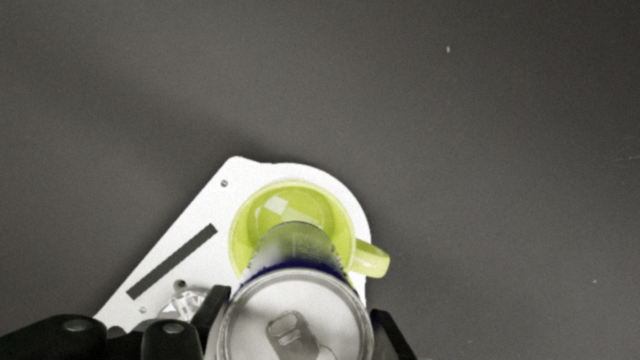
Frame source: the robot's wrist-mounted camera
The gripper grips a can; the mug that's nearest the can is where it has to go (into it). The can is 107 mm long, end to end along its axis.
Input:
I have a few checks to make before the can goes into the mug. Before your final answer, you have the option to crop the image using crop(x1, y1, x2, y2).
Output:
crop(170, 100, 430, 360)
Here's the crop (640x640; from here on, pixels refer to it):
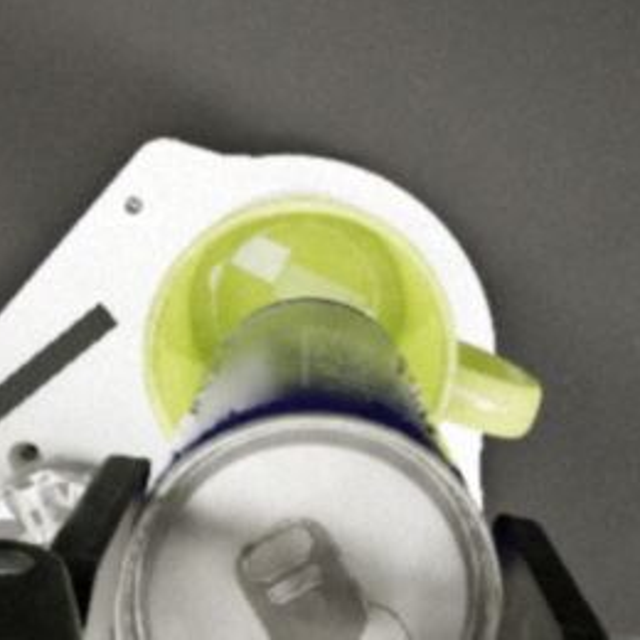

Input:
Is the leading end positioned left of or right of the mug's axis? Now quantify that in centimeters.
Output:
0.07 cm right

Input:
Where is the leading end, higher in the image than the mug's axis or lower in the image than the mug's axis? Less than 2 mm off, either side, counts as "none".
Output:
lower

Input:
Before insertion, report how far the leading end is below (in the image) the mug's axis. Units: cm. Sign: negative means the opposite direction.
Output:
0.38

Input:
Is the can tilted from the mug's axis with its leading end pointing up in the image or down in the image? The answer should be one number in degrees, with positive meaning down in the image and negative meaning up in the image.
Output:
0.2

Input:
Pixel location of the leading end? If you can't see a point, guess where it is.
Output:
(307,402)

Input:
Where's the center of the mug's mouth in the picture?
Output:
(302,356)

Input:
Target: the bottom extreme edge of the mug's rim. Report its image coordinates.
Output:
(302,501)

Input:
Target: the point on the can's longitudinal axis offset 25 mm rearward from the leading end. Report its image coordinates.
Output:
(308,432)

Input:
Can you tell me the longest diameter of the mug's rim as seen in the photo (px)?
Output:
295

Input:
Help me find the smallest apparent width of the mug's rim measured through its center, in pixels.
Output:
286

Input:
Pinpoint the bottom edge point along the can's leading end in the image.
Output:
(308,506)

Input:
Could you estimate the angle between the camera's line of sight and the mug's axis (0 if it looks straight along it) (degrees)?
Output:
12.0

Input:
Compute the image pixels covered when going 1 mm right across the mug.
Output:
3.7

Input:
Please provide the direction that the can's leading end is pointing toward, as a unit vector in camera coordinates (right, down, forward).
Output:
[-0.06, -0.04, 1.00]

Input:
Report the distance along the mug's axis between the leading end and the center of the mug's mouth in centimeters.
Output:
Hard to tell when looking along the axis: about 2.50 to 5.30 cm. A look from the side would help.

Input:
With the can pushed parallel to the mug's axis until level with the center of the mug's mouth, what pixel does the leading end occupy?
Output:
(304,370)
